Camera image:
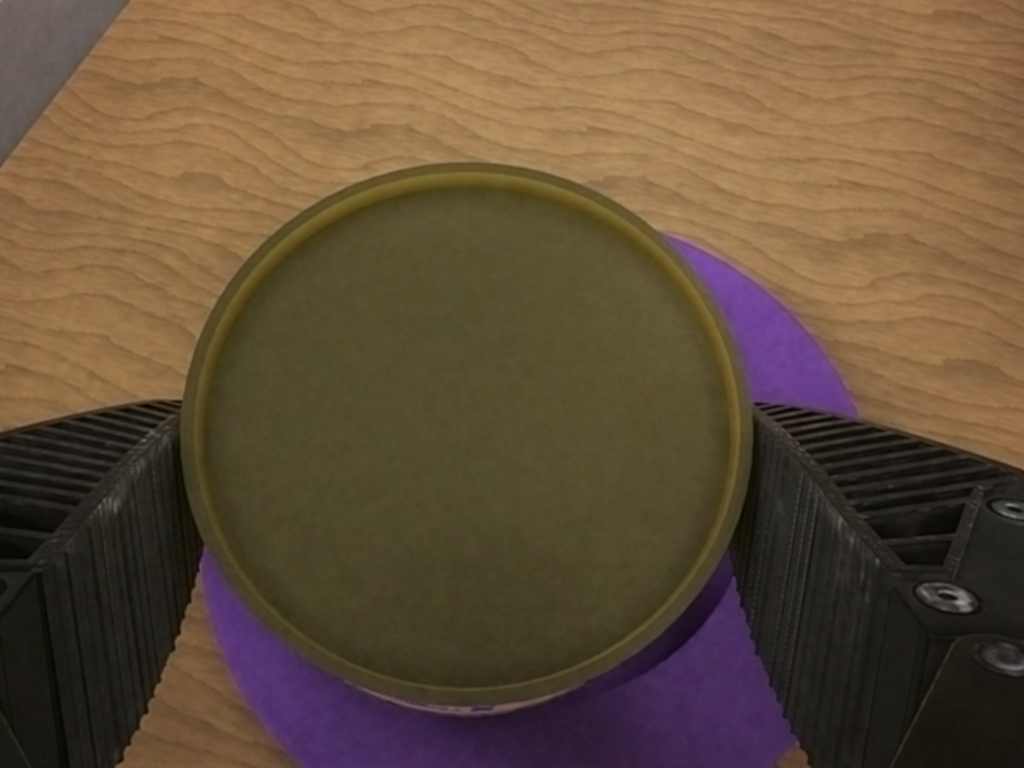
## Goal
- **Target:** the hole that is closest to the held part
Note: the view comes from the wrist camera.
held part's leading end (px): x=469, y=483
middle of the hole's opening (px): x=532, y=481
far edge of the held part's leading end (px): x=432, y=286
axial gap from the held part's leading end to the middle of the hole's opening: 11.7 mm
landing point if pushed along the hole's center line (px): x=476, y=509
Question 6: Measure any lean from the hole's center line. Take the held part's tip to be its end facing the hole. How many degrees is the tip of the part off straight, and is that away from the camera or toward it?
9°, away from the camera
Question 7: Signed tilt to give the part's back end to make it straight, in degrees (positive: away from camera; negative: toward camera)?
+9°
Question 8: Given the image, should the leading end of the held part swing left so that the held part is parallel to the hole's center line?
no
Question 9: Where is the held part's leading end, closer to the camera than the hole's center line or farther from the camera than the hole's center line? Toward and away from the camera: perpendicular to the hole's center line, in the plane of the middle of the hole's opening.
closer
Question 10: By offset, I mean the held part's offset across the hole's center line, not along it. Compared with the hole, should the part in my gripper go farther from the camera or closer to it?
It should go farther from the camera.
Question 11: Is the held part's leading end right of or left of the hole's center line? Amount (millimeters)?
left, 10.8 mm
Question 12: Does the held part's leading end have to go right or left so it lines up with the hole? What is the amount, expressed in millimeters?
right, 10.8 mm
